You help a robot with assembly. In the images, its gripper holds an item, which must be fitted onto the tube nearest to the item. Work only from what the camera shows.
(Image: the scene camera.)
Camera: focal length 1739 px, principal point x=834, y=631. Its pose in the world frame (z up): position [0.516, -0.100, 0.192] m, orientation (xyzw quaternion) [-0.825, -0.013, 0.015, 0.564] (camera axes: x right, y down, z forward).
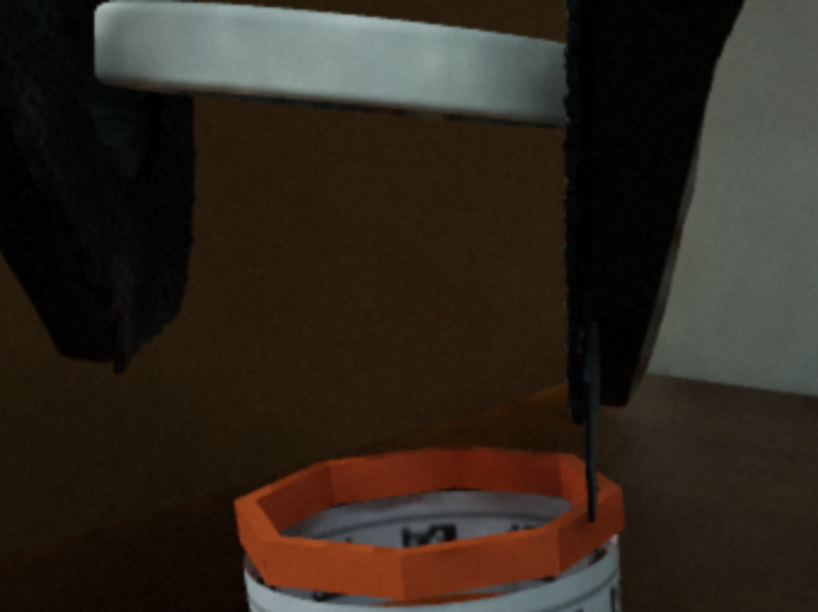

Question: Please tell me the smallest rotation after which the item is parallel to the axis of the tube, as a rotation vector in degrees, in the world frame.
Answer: [7, -5, 0]

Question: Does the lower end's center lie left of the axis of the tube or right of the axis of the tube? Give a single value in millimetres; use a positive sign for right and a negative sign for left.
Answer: -1.8

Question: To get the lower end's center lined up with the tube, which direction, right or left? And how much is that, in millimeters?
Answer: Right, 1.8 mm

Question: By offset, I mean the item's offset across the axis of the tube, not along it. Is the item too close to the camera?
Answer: Yes.

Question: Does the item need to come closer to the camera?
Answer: No.

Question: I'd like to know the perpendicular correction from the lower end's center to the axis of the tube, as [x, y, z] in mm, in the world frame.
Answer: [1.4, 1.7, 0.0]

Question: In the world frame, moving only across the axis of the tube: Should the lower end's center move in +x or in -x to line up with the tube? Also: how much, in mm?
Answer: +x, 1.4 mm

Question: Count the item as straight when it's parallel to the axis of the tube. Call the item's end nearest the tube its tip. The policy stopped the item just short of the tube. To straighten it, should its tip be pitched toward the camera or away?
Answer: Its tip should be pitched away from the camera.
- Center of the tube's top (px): x=429, y=494
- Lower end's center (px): x=365, y=109
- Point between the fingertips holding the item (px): x=367, y=375
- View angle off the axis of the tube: 74 degrees
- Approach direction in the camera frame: [0.01, 0.93, 0.36]
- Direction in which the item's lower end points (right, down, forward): [-0.09, 0.96, 0.25]
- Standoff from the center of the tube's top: 28.0 mm
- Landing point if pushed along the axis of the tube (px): x=405, y=500
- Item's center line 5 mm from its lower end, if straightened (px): x=357, y=32
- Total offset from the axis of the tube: 2.2 mm
